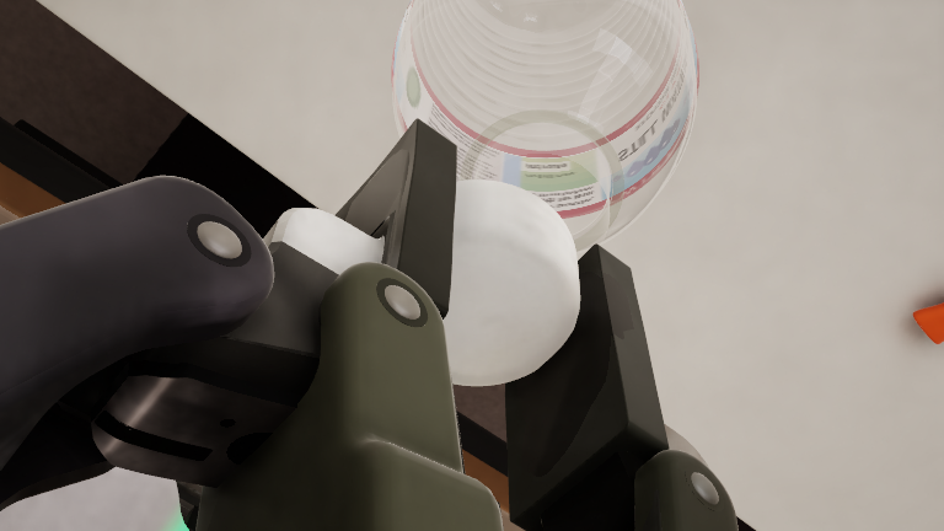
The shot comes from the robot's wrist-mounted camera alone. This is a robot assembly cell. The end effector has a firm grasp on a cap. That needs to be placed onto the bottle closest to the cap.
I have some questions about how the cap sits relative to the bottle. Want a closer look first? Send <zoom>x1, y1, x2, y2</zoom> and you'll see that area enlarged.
<zoom>240, 70, 690, 520</zoom>
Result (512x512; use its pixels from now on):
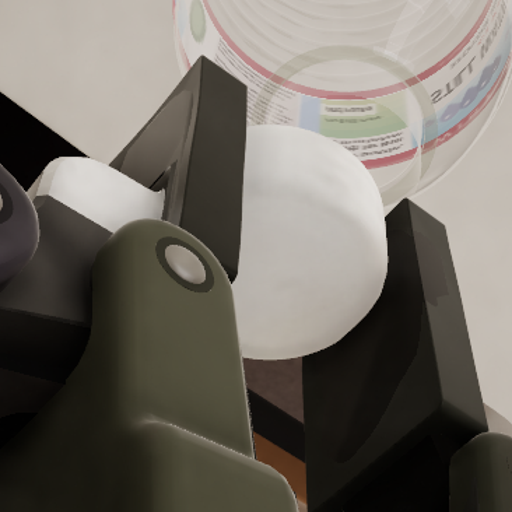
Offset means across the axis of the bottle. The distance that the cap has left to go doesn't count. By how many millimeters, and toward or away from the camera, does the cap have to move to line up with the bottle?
1.7 mm away from the camera.
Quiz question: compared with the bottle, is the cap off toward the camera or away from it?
Toward it
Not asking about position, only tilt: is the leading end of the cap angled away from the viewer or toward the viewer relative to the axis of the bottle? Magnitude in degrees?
2° toward
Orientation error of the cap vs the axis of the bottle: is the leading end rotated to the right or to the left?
Left
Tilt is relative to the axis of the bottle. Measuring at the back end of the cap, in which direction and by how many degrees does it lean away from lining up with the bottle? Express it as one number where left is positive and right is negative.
-5°
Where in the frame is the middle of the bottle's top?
[341, 167]
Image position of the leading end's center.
[269, 221]
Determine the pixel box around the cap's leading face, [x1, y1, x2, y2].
[156, 122, 383, 310]
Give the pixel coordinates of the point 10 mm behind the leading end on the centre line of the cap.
[269, 269]
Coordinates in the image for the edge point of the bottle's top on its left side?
[261, 157]
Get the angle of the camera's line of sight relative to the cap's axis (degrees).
34
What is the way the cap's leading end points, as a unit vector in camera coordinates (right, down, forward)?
[0.01, -0.56, 0.83]
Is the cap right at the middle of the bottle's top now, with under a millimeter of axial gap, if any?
No
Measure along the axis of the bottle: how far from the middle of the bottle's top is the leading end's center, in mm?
19.4 mm
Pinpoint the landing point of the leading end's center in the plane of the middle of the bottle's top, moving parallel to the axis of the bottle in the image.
[282, 149]
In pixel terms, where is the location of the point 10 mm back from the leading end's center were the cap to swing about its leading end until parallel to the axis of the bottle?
[262, 266]
